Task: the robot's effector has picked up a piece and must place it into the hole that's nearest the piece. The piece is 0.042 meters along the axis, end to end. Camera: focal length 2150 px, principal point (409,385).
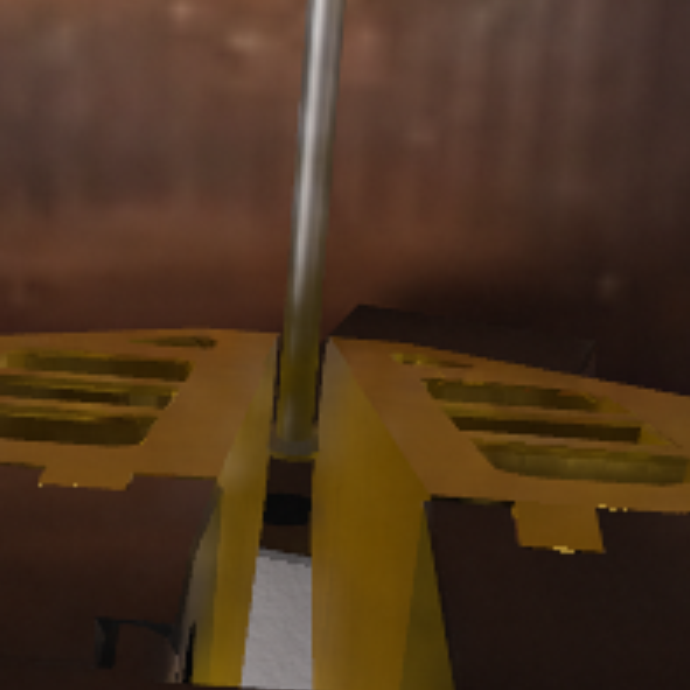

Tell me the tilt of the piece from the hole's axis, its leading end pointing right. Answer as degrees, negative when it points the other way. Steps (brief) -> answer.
Leading end at (293,443)
30 mm back along its center line: (323,37)
If it were straight, that would be at (322,24)
The difference has a component of 2.2 px right
At about 15.28 px/mm, that's 2.2 / 15.28 = 0.1 mm
Its tail end leans asin(0.1 / 30) = 0° that way
So: 0

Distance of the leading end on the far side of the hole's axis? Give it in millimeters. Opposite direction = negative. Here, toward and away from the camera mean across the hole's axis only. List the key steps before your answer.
Leading end at (293,443), hole at (282,509)
Gap along the axis ≈ 7.5 mm
Pushed straight in, it lands at (286,540)
Its miss has a component of 31.0 px toward the camera
Scale that way ≈ 5.57 px/mm
Offset = 31.0 / 5.57 = 5.6 mm
So: -5.6

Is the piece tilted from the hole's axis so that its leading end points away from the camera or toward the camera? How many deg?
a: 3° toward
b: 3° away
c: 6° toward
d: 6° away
d
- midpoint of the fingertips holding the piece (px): (293,417)
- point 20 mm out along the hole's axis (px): (299,252)
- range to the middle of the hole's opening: 16.1 cm
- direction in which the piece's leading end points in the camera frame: [-0.09, 0.89, 0.45]
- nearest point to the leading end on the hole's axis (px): (288,415)
